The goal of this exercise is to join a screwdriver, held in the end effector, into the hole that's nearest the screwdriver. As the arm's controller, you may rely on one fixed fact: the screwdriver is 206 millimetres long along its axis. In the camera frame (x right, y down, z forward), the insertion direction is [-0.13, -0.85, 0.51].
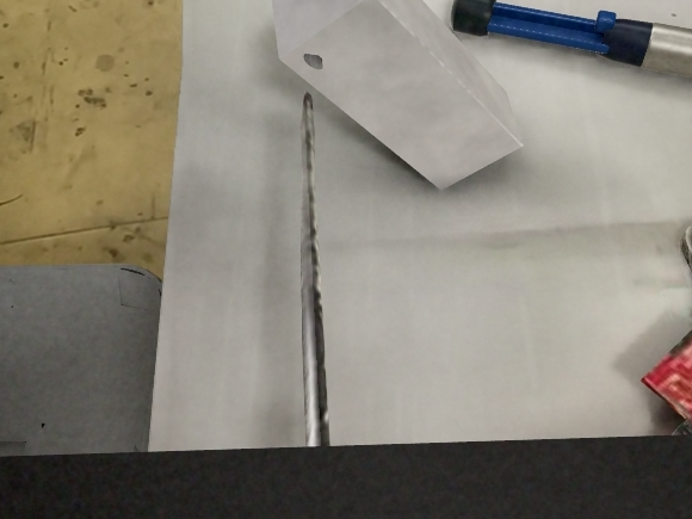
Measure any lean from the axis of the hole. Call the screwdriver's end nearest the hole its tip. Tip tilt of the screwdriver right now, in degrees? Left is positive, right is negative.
-5°
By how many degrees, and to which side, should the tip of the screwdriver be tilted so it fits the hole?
5° to the left
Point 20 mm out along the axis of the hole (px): x=322, y=113
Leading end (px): x=307, y=93
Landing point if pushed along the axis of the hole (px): x=304, y=69
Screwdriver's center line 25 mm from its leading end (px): x=308, y=160
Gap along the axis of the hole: 9.5 mm
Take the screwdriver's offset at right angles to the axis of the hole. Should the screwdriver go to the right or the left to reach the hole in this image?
The right
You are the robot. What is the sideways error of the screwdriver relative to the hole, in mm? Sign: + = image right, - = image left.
-3.3 mm
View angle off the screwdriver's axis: 44°
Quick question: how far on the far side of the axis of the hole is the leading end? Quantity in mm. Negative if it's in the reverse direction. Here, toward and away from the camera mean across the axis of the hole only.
+2.6
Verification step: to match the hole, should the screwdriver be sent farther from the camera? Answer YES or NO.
NO
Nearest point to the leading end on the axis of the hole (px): x=318, y=85
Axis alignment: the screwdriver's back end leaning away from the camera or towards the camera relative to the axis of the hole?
Towards
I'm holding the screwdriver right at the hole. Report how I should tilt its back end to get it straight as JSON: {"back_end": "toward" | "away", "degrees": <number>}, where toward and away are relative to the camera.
{"back_end": "away", "degrees": 2}
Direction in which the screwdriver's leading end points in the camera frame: [-0.04, -0.84, 0.54]
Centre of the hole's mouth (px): x=314, y=60
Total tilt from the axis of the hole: 6°
